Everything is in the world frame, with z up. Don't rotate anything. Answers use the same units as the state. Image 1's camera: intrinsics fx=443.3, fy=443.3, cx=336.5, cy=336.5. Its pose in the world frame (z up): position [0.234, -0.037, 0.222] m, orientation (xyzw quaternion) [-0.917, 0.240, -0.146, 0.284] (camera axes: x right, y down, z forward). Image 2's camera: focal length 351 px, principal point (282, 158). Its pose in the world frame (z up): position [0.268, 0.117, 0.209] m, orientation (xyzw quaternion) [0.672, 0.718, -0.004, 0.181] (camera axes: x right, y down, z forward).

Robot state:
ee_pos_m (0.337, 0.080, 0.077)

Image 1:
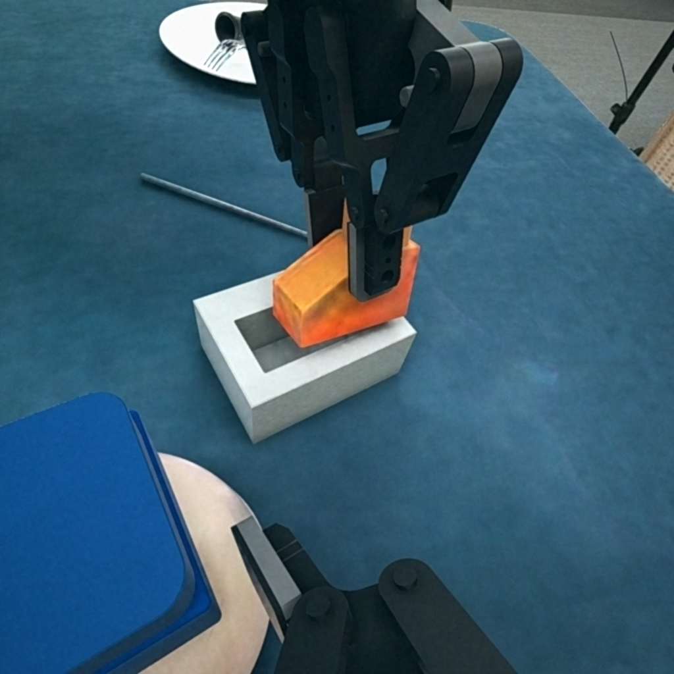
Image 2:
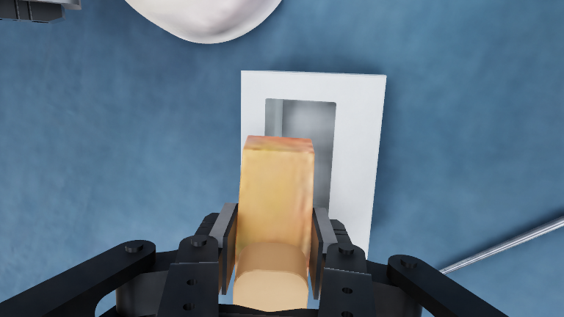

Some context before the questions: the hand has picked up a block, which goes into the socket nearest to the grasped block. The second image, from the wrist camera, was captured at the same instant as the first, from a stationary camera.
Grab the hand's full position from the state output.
(0.337, 0.080, 0.077)
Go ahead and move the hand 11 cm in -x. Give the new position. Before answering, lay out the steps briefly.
Now at (0.337, 0.080, 0.077)
Move by (-0.110, 0.000, 0.000)
x: 0.337 - 0.110 = 0.227
y: 0.080 + 0.000 = 0.080
z: 0.077 + 0.000 = 0.077
Answer: (0.227, 0.080, 0.077)
